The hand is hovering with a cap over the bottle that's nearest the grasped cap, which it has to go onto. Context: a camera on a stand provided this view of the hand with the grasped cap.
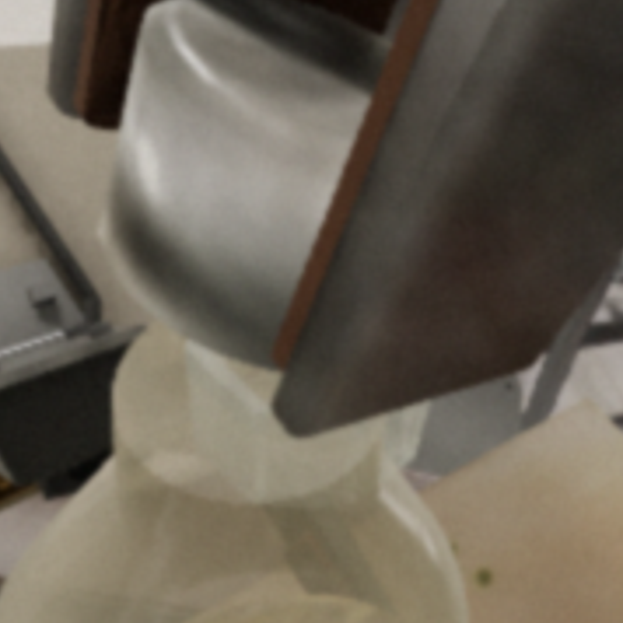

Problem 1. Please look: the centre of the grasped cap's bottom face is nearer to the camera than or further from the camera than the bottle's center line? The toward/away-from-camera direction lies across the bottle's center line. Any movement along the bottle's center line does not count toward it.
Further

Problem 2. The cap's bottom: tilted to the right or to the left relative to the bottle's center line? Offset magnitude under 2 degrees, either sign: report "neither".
Left

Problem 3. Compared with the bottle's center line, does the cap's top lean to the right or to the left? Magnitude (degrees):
Right, 14 degrees

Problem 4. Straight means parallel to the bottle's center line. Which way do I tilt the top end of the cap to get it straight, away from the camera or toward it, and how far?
Toward the camera, 5 degrees

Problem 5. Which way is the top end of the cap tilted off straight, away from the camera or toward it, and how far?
Away from the camera, 5 degrees

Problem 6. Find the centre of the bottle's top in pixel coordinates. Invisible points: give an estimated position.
[324, 324]

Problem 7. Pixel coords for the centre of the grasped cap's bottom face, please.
[290, 264]

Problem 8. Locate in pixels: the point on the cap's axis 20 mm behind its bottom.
[363, 81]

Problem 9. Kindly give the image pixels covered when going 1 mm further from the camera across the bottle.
7.0

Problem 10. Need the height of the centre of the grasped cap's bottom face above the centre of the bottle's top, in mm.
6 mm

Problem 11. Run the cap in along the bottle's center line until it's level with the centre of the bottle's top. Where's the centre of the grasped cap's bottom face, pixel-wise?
[289, 305]

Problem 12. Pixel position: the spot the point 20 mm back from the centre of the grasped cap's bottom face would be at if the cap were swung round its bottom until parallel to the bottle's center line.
[296, 70]
